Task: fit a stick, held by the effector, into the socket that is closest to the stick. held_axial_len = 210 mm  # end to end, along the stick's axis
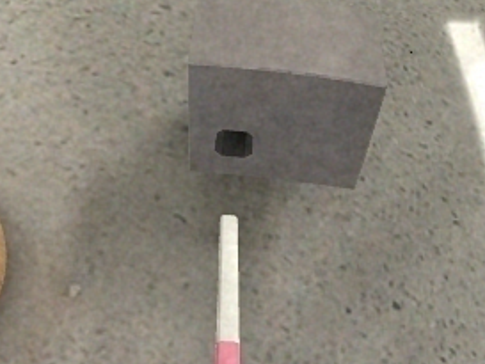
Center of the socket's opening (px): (233, 143)
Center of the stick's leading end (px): (228, 218)
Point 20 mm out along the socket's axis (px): (229, 194)
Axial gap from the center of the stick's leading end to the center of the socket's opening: 24.1 mm
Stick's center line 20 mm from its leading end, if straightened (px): (223, 277)
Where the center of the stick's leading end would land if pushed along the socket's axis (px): (233, 157)
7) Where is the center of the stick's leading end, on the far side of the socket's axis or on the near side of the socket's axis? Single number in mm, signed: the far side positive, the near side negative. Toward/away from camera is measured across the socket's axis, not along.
5.7
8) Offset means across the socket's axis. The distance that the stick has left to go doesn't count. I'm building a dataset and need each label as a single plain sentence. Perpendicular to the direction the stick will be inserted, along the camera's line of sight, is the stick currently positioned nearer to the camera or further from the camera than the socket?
It is positioned further from the camera.
